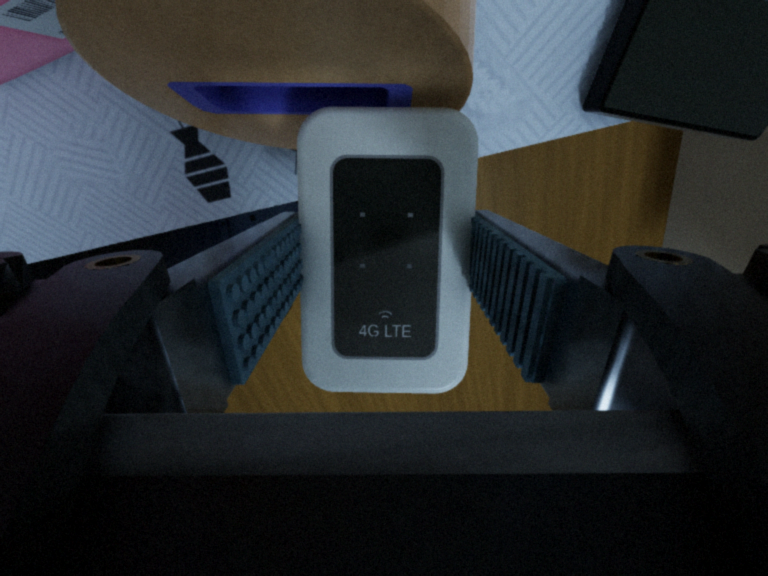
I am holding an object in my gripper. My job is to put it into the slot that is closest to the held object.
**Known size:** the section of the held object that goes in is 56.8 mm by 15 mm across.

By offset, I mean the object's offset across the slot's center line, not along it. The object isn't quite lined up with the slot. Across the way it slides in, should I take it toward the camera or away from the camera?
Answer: away

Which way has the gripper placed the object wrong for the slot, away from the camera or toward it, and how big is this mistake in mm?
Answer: Toward the camera, 4.3 mm.

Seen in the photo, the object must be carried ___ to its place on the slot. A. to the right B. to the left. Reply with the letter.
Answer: B
